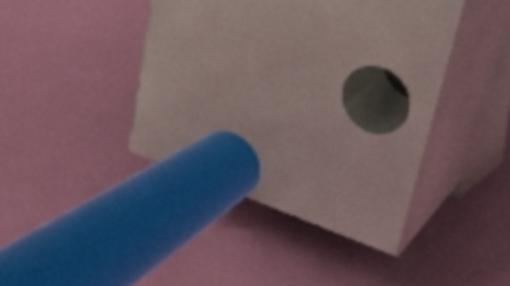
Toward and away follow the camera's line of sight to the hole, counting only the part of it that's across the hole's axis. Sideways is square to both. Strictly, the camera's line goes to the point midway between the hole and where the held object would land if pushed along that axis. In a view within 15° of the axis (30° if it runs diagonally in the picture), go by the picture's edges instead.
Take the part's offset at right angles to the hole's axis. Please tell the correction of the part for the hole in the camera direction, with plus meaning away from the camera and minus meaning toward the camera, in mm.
-3.1 mm
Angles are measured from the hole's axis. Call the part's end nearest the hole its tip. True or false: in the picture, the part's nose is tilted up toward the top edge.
False
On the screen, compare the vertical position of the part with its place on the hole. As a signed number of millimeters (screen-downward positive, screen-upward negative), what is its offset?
-4.7 mm
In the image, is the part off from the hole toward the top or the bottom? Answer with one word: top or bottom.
top
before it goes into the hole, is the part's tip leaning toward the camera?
no
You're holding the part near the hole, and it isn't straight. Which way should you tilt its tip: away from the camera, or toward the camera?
toward
